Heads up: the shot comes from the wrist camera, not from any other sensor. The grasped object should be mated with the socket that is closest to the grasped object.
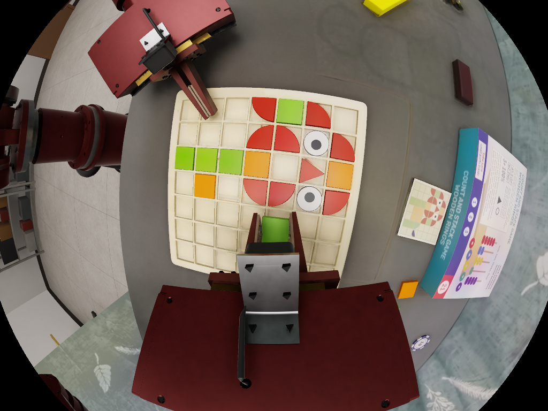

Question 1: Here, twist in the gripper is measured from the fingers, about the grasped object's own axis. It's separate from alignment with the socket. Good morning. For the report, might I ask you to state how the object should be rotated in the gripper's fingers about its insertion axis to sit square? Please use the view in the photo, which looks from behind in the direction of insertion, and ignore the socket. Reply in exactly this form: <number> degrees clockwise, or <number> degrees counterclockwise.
9 degrees counterclockwise

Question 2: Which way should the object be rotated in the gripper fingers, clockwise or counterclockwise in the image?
Counterclockwise
